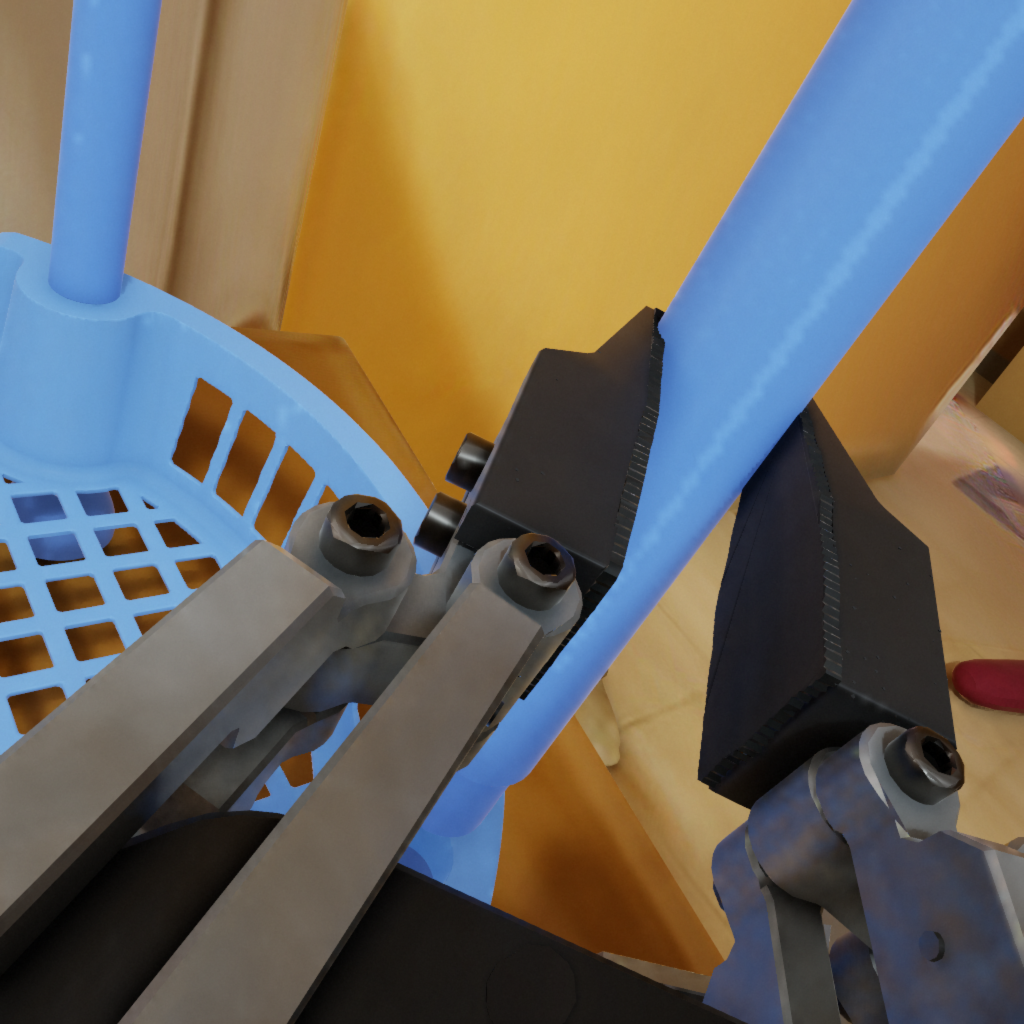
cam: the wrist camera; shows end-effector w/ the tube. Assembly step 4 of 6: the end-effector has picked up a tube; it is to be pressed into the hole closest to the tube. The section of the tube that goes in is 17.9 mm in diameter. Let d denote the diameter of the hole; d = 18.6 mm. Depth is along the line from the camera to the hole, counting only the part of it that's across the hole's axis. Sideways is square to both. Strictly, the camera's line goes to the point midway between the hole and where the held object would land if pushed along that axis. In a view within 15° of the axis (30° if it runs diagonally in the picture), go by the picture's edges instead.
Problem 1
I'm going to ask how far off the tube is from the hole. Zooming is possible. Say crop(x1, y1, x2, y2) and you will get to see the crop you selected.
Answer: crop(330, 720, 550, 940)
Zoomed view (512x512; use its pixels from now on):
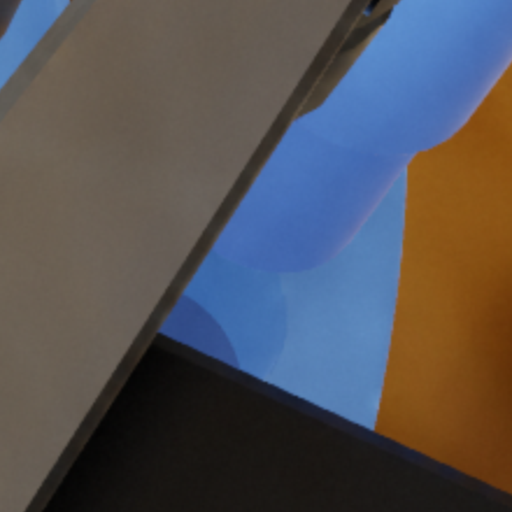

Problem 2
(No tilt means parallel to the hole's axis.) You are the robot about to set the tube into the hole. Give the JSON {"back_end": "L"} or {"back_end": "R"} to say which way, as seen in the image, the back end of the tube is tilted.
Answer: {"back_end": "R"}

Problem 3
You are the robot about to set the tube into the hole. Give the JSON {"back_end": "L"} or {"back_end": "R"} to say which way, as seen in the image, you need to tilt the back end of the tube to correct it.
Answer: {"back_end": "L"}

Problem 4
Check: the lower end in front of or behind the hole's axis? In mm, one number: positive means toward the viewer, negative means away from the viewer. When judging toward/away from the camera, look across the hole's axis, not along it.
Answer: -0.4
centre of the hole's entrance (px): [182, 302]
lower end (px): [257, 177]
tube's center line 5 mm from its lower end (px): [280, 143]
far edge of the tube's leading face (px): [300, 101]
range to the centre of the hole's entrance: 19.6 cm
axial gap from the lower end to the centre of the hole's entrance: 18.5 mm
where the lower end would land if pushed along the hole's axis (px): [188, 301]
